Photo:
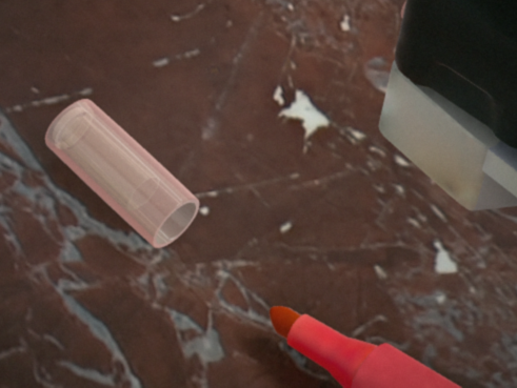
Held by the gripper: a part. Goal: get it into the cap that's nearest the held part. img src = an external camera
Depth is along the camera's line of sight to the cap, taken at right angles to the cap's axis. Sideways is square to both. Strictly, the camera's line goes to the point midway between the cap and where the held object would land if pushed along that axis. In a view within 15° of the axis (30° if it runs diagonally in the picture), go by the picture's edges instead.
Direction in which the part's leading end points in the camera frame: [-0.78, -0.45, 0.44]
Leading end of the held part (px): [271, 313]
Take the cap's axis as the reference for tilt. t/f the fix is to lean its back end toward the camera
false
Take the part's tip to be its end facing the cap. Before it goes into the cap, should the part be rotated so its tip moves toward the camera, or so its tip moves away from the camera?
It should be rotated so its tip moves toward the camera.
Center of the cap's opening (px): [176, 223]
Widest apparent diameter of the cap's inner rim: 51 px
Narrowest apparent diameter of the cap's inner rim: 19 px
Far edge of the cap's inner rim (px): [182, 229]
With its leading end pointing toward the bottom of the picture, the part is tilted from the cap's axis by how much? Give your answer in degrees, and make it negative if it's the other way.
+11
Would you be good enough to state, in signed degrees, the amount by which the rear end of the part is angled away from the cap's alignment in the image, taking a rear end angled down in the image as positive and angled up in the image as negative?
-11°
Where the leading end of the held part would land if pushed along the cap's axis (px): [175, 224]
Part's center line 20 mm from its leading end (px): [346, 358]
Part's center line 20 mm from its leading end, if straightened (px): [337, 374]
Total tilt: 12°
